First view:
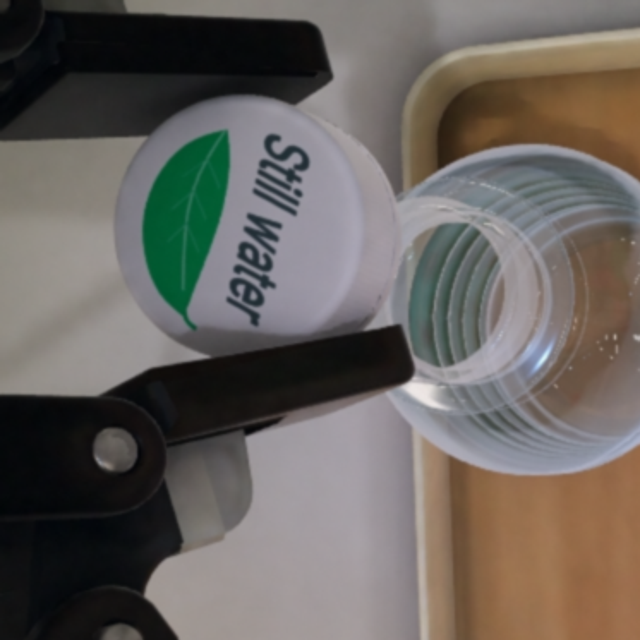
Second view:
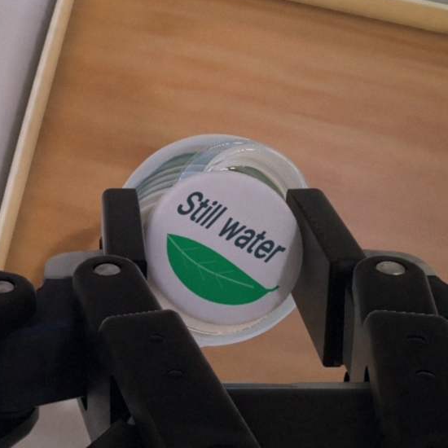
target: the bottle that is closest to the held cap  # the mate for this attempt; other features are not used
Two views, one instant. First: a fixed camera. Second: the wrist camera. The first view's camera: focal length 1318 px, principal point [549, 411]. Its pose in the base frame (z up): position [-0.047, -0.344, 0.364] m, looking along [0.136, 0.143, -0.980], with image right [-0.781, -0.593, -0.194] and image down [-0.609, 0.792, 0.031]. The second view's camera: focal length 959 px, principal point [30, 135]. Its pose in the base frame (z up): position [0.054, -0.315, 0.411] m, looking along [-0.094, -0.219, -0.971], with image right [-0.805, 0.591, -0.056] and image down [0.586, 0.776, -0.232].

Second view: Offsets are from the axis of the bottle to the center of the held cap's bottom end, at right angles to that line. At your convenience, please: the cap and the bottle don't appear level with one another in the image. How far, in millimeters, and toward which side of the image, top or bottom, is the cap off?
Toward the bottom, 14 mm
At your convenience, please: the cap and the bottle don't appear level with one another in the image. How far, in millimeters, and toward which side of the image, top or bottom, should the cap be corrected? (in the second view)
Toward the top, 14 mm
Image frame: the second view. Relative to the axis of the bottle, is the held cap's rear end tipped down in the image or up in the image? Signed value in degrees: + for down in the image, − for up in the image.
-3
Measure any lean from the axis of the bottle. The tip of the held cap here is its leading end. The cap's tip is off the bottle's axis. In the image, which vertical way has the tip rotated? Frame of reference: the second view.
Down
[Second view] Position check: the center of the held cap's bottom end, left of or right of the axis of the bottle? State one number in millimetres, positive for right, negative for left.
-11
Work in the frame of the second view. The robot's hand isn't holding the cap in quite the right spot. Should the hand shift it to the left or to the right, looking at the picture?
It should shift it to the right.
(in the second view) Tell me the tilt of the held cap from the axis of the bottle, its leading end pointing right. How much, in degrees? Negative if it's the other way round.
0
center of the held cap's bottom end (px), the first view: [279, 239]
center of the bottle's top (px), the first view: [425, 289]
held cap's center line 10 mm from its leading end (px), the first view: [251, 231]
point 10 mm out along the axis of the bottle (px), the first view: [402, 285]
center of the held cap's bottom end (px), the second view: [213, 257]
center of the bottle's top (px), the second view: [252, 198]
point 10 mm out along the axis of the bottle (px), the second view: [260, 190]
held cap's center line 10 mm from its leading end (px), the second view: [220, 249]
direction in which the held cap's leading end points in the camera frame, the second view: [0.05, 0.28, 0.96]
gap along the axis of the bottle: 9 mm
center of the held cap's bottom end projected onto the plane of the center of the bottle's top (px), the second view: [208, 261]
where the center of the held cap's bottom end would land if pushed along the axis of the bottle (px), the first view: [306, 246]
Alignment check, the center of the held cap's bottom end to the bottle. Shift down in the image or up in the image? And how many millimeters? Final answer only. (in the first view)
2 mm down
